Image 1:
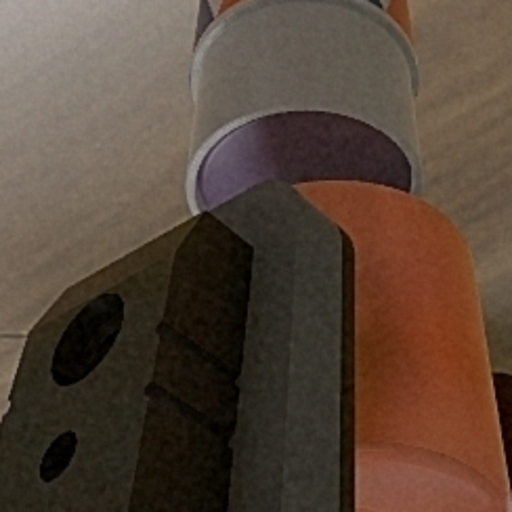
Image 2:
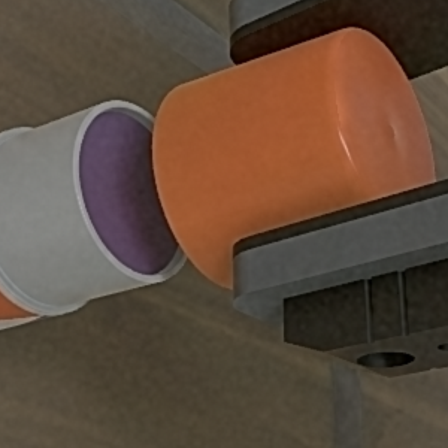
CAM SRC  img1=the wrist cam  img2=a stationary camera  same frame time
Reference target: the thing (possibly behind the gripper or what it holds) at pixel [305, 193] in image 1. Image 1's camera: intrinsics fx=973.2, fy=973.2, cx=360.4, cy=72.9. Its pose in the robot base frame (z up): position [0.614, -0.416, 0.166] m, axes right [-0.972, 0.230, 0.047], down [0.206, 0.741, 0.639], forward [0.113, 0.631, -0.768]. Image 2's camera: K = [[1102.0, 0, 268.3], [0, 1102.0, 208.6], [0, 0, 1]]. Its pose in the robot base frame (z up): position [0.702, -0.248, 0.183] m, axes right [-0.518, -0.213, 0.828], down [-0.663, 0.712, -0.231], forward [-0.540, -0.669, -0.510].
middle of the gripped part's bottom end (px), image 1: (332, 281)
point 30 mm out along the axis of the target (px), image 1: (306, 465)
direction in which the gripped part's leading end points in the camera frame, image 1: [-0.05, -0.61, 0.79]
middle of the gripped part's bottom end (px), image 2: (217, 185)
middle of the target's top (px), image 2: (139, 190)
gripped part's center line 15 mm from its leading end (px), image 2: (318, 154)
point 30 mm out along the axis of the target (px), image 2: (334, 129)
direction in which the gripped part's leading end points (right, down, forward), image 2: [-0.84, 0.24, 0.48]
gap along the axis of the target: 11 mm
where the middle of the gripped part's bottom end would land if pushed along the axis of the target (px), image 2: (147, 206)
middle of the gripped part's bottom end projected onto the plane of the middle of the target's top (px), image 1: (329, 194)
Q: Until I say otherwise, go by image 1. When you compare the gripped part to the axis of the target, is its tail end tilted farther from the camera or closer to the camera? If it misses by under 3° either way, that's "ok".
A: ok
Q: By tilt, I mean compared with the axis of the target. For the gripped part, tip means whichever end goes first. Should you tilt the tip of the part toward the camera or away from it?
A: toward
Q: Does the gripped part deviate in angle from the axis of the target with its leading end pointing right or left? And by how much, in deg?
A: 0°
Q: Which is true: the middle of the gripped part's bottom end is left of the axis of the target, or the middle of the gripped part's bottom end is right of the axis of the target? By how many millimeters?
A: 3 mm right
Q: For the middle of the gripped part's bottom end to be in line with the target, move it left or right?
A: left
